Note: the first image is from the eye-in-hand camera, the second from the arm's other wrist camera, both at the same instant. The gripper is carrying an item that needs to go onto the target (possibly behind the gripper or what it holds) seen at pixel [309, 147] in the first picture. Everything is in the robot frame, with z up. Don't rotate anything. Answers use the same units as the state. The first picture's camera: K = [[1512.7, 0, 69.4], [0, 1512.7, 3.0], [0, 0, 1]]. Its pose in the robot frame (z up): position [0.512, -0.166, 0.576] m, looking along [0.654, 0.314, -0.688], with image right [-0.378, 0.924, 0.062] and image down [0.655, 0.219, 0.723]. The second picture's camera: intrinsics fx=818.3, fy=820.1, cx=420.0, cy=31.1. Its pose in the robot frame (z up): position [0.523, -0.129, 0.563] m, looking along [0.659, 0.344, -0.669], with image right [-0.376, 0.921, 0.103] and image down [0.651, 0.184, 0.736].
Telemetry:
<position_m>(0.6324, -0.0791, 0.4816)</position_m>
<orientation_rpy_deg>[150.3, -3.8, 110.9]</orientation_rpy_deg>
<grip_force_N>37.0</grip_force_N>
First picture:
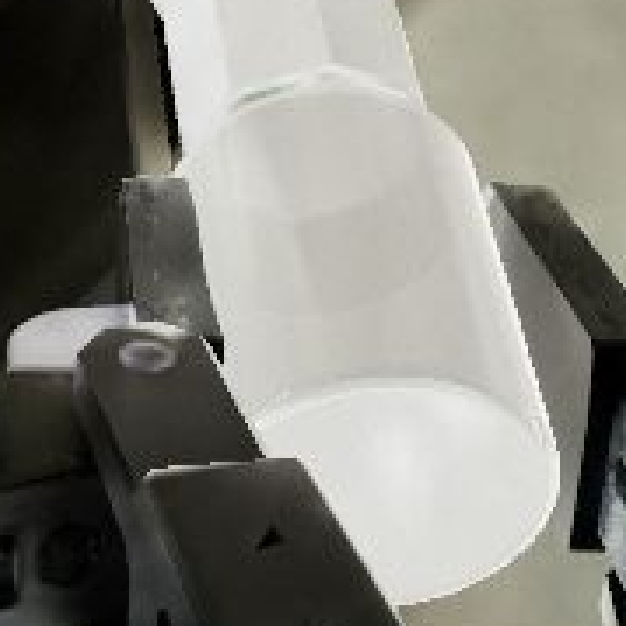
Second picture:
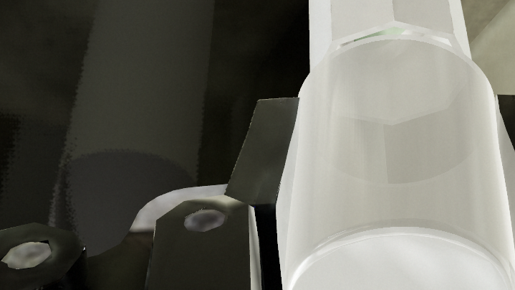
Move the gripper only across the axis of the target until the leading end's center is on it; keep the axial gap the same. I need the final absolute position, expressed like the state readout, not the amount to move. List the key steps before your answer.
Now at (0.6324, -0.0791, 0.4816)
Move by (-0.0015, -0.0007, 0.0000)
x: 0.6324 - 0.0015 = 0.6309
y: -0.0791 - 0.0007 = -0.0798
z: 0.4816 + 0.0000 = 0.4816
Answer: (0.6309, -0.0798, 0.4816)
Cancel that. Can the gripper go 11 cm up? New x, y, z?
(0.6324, -0.0791, 0.5916)
